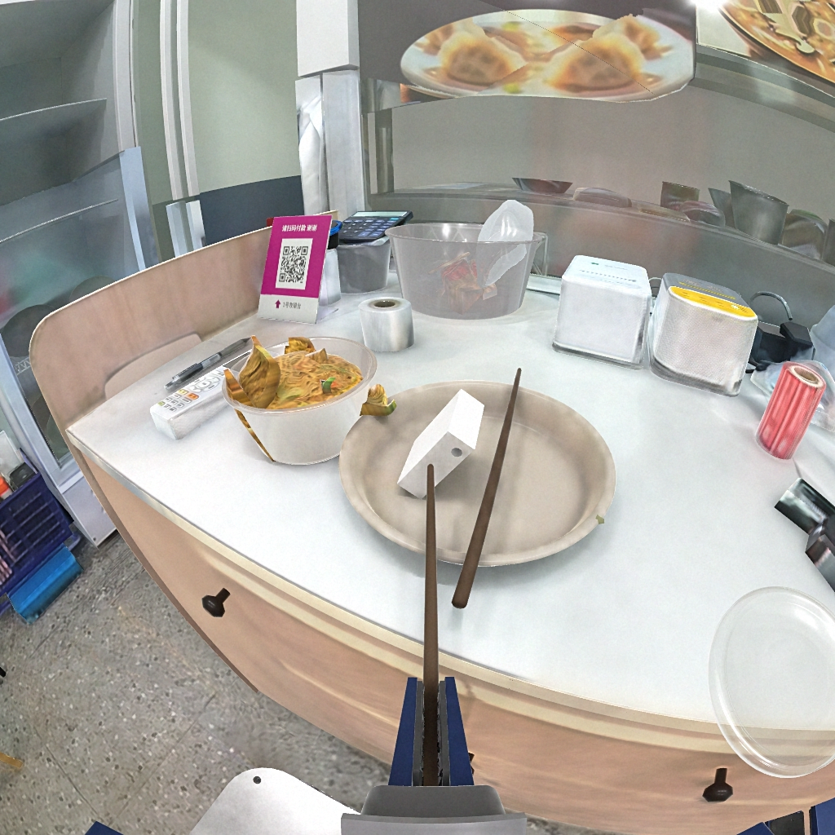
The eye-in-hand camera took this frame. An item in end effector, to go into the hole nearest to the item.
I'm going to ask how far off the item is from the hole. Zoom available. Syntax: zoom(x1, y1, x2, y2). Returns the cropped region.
zoom(370, 430, 470, 530)
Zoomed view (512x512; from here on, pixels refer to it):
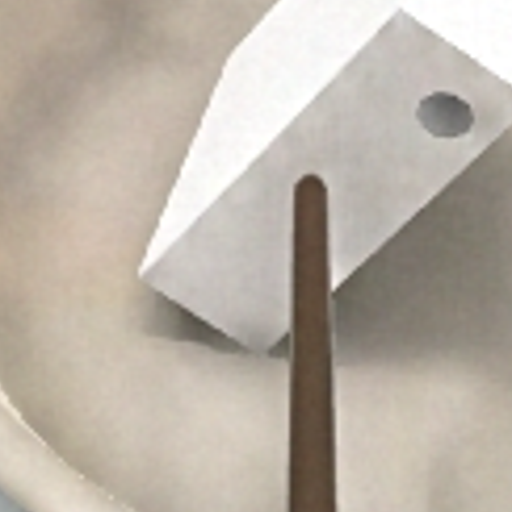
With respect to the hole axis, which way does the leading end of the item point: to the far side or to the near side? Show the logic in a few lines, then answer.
If it were straight, the item would be seen about 43° from end-on
It's seen about 48° from end-on
Its tail end leans 48 - 43 = 5° to the far side, so its leading end points to the near side
=> near side
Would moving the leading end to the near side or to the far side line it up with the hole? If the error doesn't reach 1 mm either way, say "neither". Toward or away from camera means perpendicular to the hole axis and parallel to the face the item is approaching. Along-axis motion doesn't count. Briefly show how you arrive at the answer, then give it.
Leading end at (310, 180), hole at (444, 115)
Gap along the axis ≈ 12.6 mm
Pushed straight in, it lands at (333, 113)
Its miss has a component of 30.3 px to the far side
Scale that way ≈ 6.34 px/mm
Offset = 30.3 / 6.34 = 4.8 mm
=> near side
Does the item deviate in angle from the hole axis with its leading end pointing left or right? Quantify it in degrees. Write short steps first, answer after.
Leading end at (310, 180)
30 mm back along its center line: (311, 388)
If it were straight, that would be at (247, 361)
The difference has a component of 69.4 px right
At about 9.44 px/mm, that's 69.4 / 9.44 = 7.4 mm
Its tail end leans asin(7.4 / 30) = 14° that way, so its leading end points left
=> 14° left
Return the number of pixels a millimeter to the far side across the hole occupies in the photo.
6.4
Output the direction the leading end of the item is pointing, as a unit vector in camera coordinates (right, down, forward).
[0.02, -0.67, 0.74]
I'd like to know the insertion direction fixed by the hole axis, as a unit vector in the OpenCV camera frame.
[0.24, -0.55, 0.80]
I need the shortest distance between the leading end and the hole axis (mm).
13.6
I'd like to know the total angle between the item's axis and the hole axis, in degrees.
15
